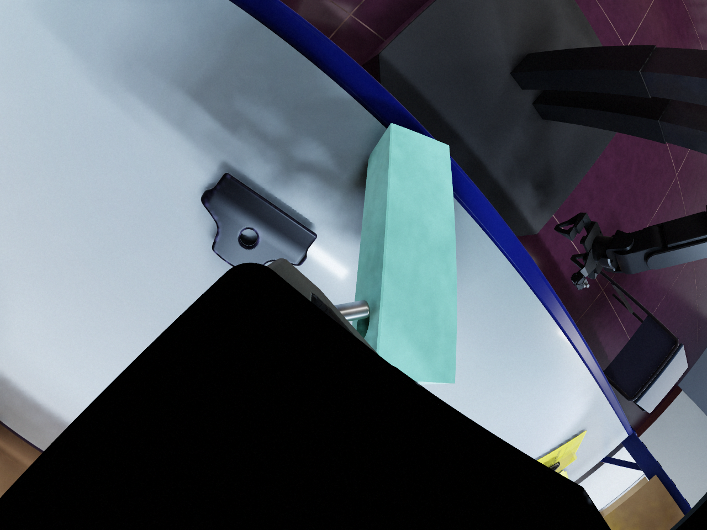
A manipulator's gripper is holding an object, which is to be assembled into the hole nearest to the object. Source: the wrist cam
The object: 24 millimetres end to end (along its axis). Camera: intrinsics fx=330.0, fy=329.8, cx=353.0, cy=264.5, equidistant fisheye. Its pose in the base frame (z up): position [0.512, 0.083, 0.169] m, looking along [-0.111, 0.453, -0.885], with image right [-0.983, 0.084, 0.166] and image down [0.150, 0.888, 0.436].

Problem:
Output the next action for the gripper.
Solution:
Swing the object's tail end 20° toward the top of the picture, pivoting on its leading end. Move the object 4.3 mm toward the bottom of the picture and 4.9 mm further from the camera. Then slide it straight in.
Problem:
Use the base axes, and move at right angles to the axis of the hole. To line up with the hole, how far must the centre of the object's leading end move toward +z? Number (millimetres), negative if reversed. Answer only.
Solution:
-1.9
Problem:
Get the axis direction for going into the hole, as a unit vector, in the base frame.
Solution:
[-0.92, 0.39, 0.00]
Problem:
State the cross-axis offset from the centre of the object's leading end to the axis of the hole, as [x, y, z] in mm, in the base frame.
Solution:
[2.5, 5.8, -1.9]
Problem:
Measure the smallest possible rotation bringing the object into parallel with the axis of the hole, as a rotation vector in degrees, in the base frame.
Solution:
[5, 11, -16]
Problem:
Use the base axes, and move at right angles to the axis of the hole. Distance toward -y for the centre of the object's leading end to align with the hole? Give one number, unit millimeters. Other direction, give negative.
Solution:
-5.8
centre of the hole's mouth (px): [362, 323]
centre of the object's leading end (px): [367, 308]
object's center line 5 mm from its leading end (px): [349, 311]
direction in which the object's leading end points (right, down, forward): [0.93, -0.13, 0.34]
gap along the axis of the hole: 1.2 mm
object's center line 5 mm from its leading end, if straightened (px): [349, 305]
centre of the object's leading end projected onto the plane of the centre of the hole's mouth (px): [371, 309]
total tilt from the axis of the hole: 20°
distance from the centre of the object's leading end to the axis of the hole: 6.5 mm
